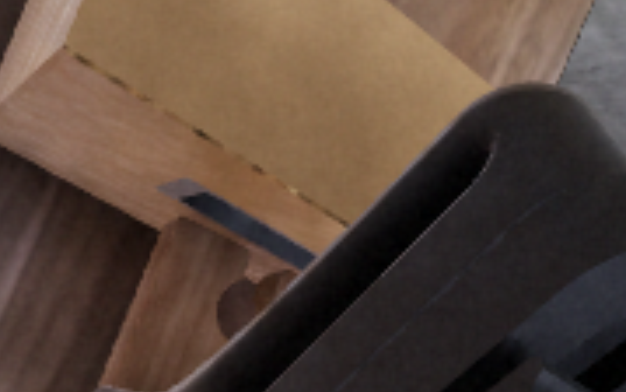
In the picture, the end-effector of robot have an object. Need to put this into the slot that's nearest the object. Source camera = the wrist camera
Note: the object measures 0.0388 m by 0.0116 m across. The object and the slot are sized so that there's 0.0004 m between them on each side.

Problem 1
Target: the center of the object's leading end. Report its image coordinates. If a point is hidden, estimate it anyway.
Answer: x=258, y=261

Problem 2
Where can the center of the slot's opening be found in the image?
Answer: x=279, y=246

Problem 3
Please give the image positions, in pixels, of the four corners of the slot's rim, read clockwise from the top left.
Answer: x=177, y=198, x=207, y=191, x=376, y=291, x=339, y=291

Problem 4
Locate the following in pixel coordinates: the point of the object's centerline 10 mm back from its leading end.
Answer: x=240, y=308

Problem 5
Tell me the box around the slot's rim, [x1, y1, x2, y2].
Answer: [177, 191, 376, 291]

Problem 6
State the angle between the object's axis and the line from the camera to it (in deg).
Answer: 74.7°

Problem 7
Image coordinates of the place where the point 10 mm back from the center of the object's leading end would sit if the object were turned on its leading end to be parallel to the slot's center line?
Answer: x=239, y=308

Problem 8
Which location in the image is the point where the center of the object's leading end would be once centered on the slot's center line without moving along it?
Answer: x=275, y=256

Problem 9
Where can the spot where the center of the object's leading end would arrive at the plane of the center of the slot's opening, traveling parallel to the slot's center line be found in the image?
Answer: x=262, y=252

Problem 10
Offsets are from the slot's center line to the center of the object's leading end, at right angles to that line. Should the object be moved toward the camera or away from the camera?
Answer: toward the camera

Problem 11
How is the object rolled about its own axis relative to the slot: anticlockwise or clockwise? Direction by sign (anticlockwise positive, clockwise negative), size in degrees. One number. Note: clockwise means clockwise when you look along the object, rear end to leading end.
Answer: +8.0

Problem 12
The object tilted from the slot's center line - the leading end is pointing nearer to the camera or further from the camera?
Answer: further

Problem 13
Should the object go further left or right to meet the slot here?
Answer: right

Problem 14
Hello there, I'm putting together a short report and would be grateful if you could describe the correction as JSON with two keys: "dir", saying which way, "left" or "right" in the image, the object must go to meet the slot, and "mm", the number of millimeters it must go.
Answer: {"dir": "right", "mm": 2.6}

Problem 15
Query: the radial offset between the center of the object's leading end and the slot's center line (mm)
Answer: 9.2 mm
